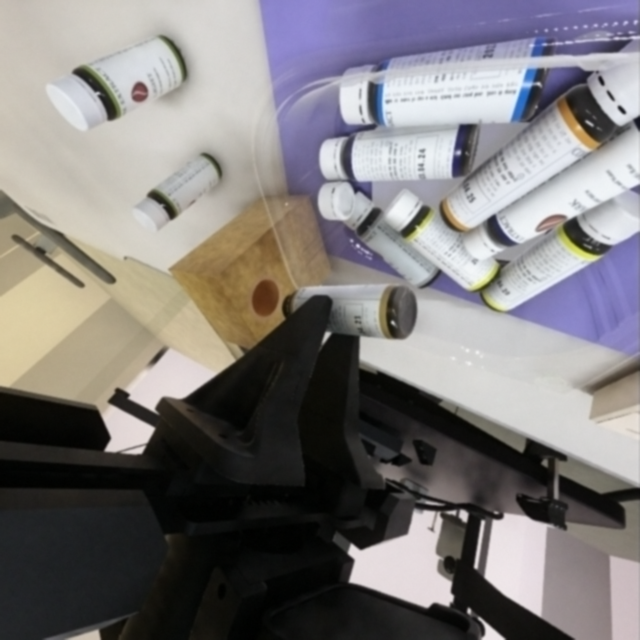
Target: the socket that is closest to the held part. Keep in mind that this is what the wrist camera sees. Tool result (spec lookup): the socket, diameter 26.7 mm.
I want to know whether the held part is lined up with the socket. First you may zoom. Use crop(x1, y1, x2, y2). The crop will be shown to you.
crop(90, 150, 440, 500)
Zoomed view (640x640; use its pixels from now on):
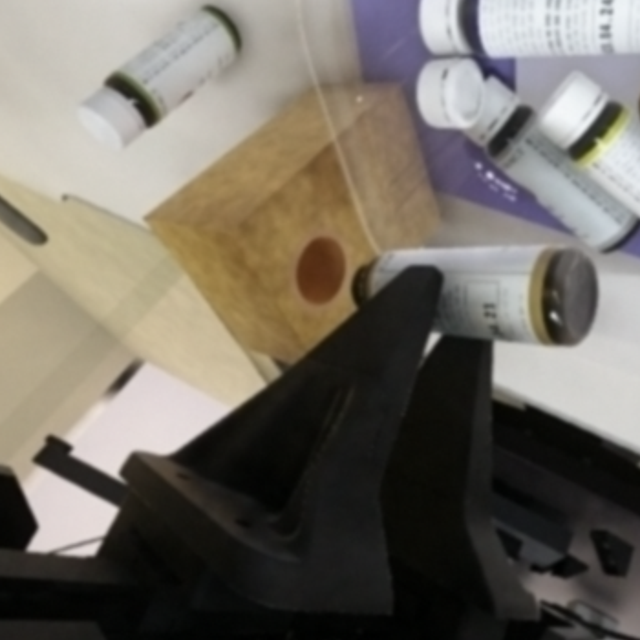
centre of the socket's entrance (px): [322, 271]
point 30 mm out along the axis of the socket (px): [384, 284]
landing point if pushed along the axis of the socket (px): [292, 271]
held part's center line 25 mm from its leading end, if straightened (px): [436, 303]
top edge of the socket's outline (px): [329, 237]
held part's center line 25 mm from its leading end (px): [429, 291]
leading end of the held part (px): [370, 288]
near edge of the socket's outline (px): [297, 265]

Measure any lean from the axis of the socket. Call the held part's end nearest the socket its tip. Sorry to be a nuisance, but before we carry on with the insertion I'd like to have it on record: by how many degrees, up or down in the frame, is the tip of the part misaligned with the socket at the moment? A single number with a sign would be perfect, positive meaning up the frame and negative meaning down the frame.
-7°

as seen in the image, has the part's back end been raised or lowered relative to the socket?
it's been raised.

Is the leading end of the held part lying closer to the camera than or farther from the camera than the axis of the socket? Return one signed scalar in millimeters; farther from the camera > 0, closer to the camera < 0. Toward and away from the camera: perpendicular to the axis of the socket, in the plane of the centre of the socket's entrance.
-15.2

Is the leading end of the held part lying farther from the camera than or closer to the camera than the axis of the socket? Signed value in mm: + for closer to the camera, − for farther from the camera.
15.2

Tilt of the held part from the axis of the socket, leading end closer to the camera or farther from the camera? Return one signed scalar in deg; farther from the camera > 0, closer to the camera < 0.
10

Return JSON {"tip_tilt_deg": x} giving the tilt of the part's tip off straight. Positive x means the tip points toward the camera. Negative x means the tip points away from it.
{"tip_tilt_deg": -10}
